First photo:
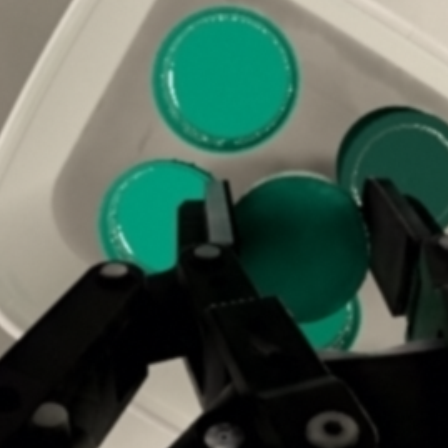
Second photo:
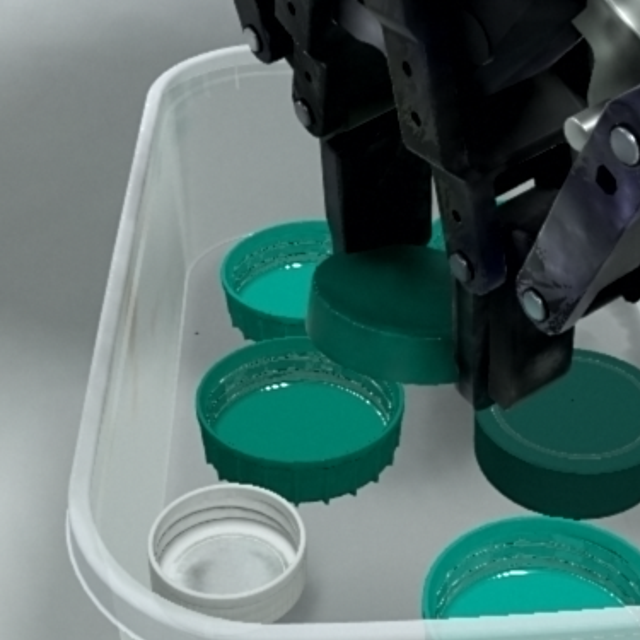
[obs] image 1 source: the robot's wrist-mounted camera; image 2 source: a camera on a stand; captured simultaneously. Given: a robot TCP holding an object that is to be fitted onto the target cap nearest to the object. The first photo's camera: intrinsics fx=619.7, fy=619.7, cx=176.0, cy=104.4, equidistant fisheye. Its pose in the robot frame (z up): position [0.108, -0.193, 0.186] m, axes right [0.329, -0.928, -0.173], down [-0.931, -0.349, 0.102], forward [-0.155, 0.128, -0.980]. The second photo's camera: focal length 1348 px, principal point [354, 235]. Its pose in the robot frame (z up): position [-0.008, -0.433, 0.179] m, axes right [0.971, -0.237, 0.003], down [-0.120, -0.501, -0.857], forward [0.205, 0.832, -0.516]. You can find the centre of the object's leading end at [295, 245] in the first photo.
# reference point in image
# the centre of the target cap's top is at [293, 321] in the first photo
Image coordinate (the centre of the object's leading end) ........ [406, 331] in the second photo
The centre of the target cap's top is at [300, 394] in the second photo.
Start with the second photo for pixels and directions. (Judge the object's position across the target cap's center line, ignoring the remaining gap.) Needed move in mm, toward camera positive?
15.0 mm

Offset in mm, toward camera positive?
-15.0 mm

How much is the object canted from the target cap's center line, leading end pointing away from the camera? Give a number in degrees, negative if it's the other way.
-6

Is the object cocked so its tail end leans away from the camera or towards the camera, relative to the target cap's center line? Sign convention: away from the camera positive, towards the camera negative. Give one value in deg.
6

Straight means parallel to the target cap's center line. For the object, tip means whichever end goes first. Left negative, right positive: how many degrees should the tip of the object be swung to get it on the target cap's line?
6°

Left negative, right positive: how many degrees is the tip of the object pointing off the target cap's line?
-6°

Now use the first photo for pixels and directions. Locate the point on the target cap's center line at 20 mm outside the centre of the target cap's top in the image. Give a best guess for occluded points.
[293, 353]

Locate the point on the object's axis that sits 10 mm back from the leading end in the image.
[295, 252]

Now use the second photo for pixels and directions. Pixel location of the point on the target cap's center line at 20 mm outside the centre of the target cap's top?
[298, 309]

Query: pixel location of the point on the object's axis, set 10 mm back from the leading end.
[412, 288]

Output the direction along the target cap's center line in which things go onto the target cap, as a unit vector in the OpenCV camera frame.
[0.00, 0.86, 0.52]

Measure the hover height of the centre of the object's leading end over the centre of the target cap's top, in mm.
4.4

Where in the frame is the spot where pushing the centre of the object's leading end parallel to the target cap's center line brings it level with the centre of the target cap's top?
[405, 349]

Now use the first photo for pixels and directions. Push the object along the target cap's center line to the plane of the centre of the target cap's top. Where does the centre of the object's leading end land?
[295, 240]
